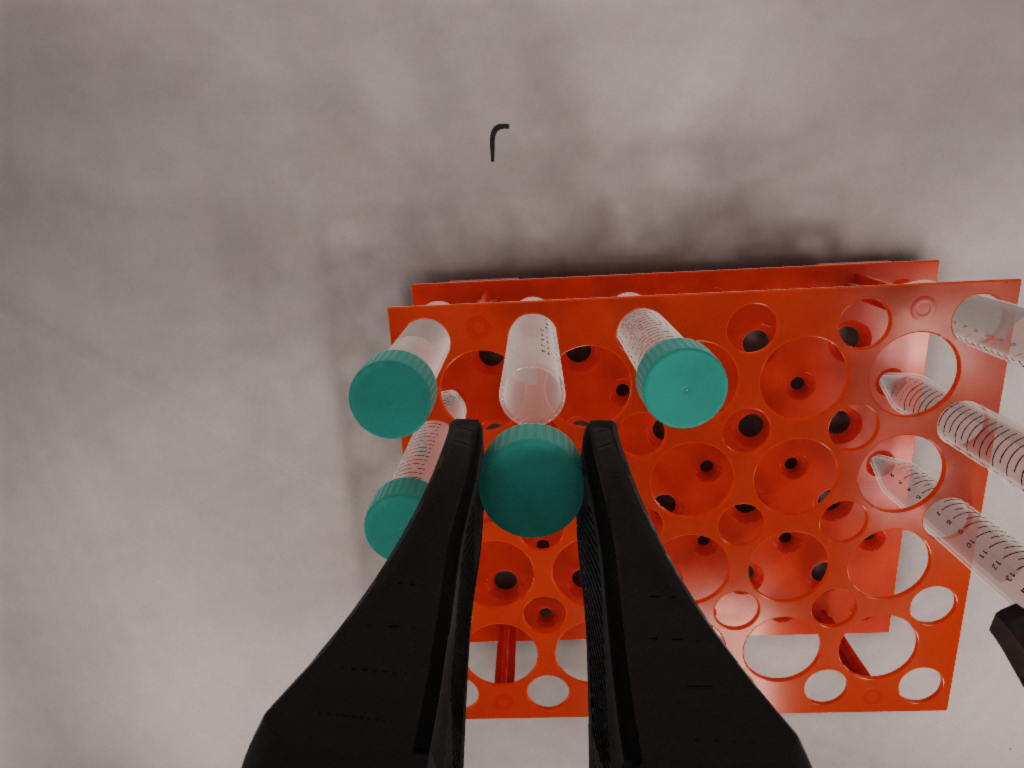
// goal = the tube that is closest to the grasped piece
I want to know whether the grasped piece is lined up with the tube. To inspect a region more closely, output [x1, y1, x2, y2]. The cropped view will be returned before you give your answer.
[400, 320, 650, 570]
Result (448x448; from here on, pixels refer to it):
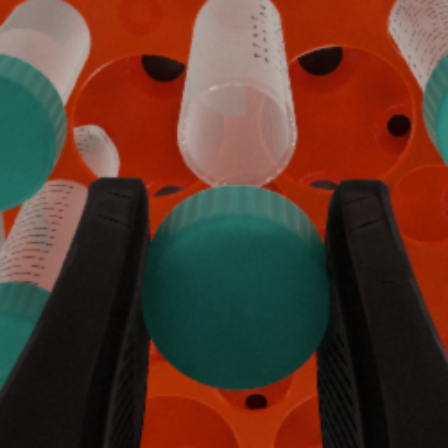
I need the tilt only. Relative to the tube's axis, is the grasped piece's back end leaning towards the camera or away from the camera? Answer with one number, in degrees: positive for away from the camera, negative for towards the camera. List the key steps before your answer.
If it were straight, the grasped piece would be seen about 25° from end-on
It's seen about 21° from end-on
Its back end leans 25 - 21 = 4° towards the camera, so its leading end points away from the camera
Final answer: -4
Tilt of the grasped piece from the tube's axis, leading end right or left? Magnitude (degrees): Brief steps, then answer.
Leading end at x=236, y=270
10 mm back along its center line: x=236, y=303
If it were straight, that would be at x=236, y=308
The difference has a component of 0.5 px left
At about 9.09 px/mm, that's 0.5 / 9.09 = 0.1 mm
Its back end leans asin(0.1 / 10) = 1° that way, so its leading end points right
Final answer: Right, 1°
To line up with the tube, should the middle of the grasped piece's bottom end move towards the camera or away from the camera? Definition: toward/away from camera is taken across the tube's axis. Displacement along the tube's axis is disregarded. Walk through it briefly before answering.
Leading end at x=236, y=270, tube at x=237, y=135
Gap along the axis ≈ 29.2 mm
Pushed straight on, it lands at x=237, y=183
Its miss has a component of 48.2 px away from the camera
Scale that way ≈ 6.72 px/mm
Offset = 48.2 / 6.72 = 7.2 mm
Final answer: Towards
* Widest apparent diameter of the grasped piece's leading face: 182 px
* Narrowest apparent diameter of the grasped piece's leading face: 170 px
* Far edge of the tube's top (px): x=236, y=191
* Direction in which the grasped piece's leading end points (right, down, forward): [0.04, -0.24, 0.97]
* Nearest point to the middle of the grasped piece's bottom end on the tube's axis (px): x=236, y=213
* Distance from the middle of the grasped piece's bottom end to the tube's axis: 7.2 mm
